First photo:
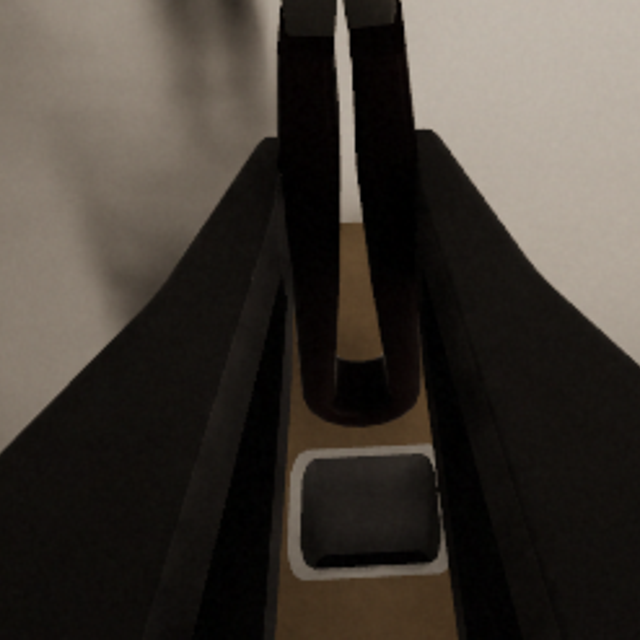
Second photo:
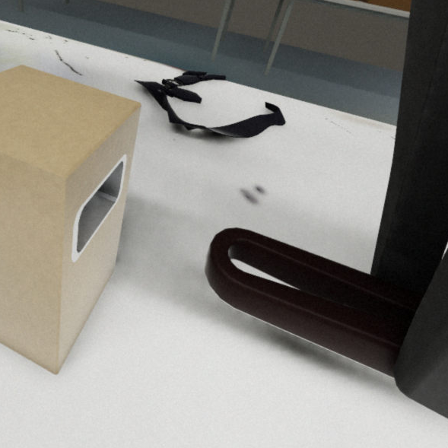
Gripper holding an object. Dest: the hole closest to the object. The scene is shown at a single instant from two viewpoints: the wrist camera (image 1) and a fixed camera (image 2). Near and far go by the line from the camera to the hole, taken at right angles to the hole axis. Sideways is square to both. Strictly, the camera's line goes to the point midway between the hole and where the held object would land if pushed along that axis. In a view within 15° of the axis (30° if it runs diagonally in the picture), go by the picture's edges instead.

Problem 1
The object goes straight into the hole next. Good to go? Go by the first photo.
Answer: Yes. It's lined up and straight, so push it straight in.
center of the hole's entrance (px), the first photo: [369, 508]
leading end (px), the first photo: [363, 401]
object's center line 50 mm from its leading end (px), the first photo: [349, 175]
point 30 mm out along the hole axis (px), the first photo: [365, 407]
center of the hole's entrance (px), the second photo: [102, 203]
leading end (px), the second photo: [207, 252]
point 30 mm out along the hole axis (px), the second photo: [218, 251]
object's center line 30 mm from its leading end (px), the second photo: [344, 307]
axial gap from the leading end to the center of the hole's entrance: 28 mm
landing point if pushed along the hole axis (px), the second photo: [102, 208]
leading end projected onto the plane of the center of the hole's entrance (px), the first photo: [367, 494]

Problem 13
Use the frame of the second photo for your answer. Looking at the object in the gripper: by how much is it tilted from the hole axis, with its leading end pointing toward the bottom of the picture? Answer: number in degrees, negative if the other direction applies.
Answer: 1
